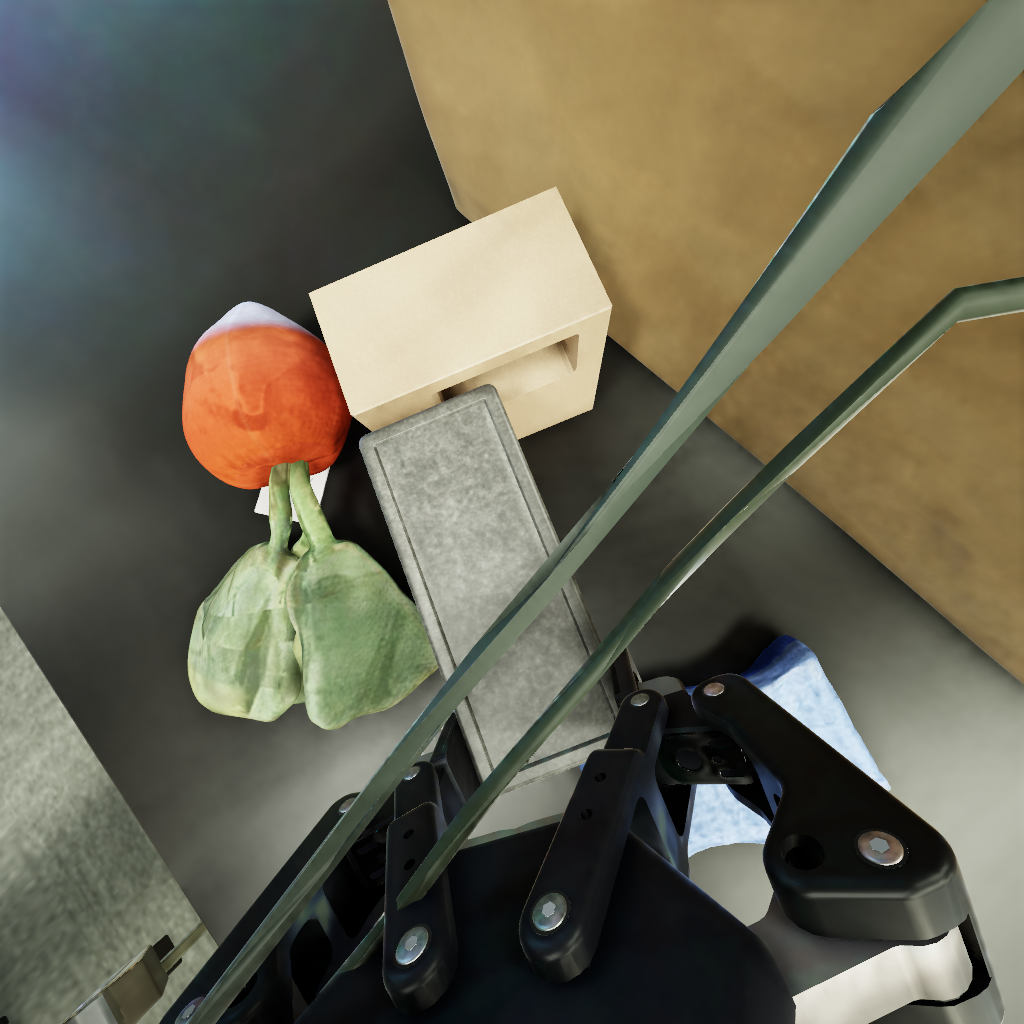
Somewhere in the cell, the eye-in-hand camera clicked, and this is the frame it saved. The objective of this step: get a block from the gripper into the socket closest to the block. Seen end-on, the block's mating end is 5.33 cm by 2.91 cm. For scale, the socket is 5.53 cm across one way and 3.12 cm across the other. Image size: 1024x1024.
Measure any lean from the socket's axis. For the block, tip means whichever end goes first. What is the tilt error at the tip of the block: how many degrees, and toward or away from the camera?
2° toward the camera

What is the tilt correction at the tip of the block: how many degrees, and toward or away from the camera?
2° away from the camera

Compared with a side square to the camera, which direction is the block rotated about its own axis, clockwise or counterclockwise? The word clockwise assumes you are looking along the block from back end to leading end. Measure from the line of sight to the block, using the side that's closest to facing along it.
Counterclockwise

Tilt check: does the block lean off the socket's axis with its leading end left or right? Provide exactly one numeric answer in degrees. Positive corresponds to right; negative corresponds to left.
0

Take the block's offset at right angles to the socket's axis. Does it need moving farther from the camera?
No.

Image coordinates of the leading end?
[433, 420]

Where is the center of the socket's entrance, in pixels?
[509, 382]

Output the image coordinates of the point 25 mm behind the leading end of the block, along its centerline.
[456, 480]

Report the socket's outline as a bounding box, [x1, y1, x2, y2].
[430, 332, 579, 424]

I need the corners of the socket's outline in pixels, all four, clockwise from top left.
[430, 395], [579, 332], [576, 372], [450, 424]

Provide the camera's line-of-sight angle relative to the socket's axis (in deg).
66

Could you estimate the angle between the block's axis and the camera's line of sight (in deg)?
68

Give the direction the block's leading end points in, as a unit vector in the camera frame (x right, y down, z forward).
[-0.37, -0.92, 0.14]

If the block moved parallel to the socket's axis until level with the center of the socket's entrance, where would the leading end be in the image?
[432, 417]
